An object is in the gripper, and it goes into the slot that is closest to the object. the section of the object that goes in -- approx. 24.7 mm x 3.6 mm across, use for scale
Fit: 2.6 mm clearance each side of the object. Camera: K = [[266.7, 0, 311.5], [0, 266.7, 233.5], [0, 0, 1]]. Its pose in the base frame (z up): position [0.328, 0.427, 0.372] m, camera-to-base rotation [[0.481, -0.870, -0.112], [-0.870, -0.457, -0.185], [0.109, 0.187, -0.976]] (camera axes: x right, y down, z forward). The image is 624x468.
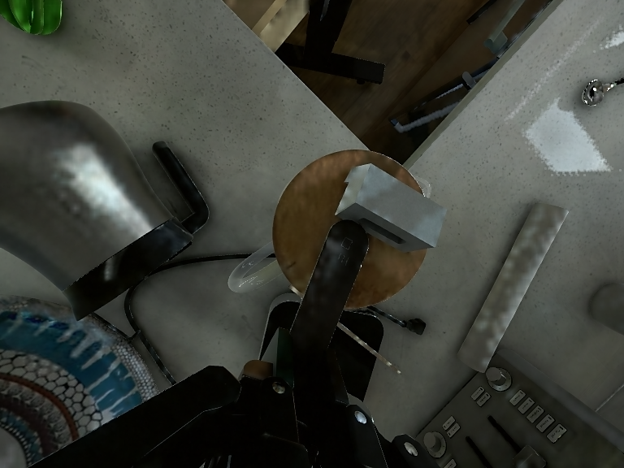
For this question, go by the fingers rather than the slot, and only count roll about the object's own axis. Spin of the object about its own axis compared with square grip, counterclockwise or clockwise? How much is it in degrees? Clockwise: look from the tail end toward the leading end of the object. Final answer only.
Clockwise, 1°
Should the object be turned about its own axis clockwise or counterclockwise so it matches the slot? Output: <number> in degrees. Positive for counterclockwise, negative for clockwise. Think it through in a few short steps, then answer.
Across its leading end, its midline runs from [346, 217] to [364, 227]
Matched to the slot, that would run from [346, 217] to [364, 227]
So it's rolled about 0°
Final answer: 0
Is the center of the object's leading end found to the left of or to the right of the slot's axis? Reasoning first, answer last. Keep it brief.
Leading end at [355, 222], slot at [382, 231]
Gap along the axis ≈ 1.0 mm
Pushed straight in, it lands at [356, 221]
Its miss has a component of 28.0 px left
Scale that way ≈ 1.79 px/mm
Offset = 28.0 / 1.79 = 15.6 mm
Final answer: Left
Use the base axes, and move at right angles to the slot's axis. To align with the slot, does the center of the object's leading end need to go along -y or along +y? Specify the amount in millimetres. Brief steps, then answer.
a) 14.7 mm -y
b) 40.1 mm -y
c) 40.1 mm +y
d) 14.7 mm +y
Move right ≈ 15.6 mm, along [0.15, -0.93, 0.35]
Move to the far side ≈ 0.5 mm, along [-0.37, -0.38, -0.85]
y: 15.6 × -0.93 + 0.5 × -0.38 = -14.7 mm
Final answer: a
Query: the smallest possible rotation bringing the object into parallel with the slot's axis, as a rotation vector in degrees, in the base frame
[0, -3, 1]
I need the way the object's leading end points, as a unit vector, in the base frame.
[0.90, -0.01, -0.44]
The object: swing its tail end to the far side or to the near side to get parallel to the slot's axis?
Far side
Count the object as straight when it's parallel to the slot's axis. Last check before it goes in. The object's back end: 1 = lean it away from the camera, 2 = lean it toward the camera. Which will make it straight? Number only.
1
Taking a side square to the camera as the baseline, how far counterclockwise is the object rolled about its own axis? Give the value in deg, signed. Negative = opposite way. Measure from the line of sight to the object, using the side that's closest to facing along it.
-19
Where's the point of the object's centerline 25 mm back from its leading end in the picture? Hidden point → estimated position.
[339, 261]
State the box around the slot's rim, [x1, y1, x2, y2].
[356, 217, 408, 244]
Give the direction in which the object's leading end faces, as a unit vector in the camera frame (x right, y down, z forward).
[0.39, -0.86, 0.33]
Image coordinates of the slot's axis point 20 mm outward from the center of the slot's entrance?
[370, 263]
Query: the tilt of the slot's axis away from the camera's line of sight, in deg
67°
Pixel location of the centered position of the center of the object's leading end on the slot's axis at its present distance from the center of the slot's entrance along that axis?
[381, 232]
